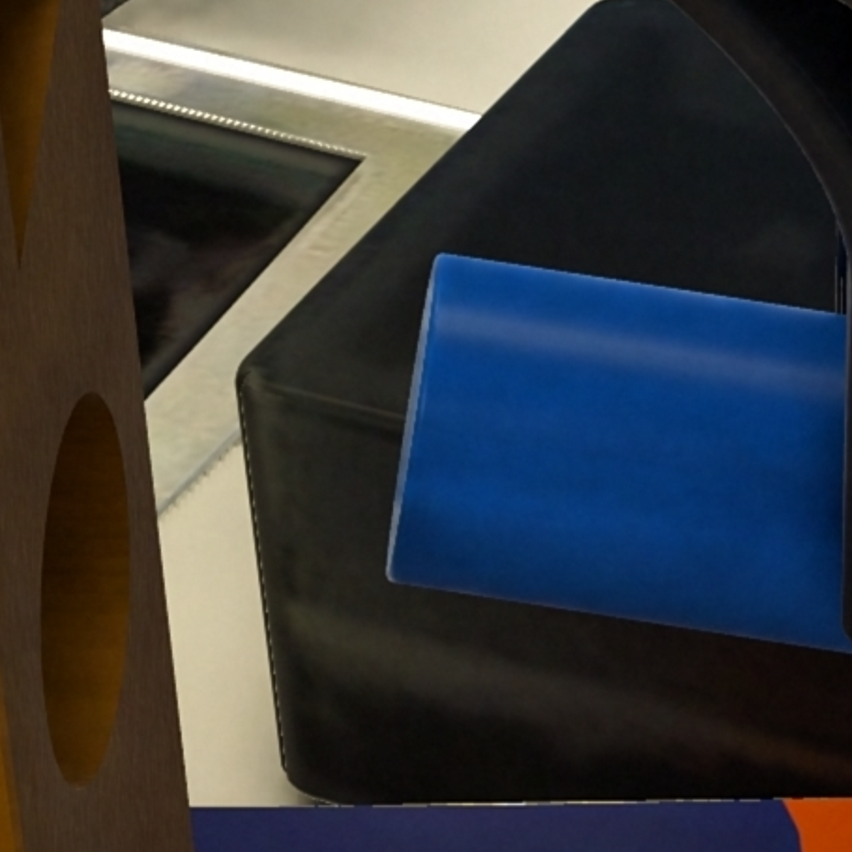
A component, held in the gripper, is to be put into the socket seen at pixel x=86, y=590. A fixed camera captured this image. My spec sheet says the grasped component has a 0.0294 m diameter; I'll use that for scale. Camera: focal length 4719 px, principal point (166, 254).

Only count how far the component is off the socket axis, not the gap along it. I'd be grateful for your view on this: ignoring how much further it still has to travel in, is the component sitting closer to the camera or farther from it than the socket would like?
farther
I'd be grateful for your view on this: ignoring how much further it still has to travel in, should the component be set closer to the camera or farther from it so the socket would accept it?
closer
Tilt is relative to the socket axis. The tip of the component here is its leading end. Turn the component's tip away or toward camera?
away
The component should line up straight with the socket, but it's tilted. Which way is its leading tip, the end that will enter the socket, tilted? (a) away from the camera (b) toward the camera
b
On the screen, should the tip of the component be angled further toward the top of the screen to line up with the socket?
No
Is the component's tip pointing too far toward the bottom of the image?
No
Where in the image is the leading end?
(410, 416)
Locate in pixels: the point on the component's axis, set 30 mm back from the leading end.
(747, 468)
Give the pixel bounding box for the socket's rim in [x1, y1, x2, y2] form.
[40, 392, 129, 789]
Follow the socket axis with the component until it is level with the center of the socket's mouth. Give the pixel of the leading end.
(135, 409)
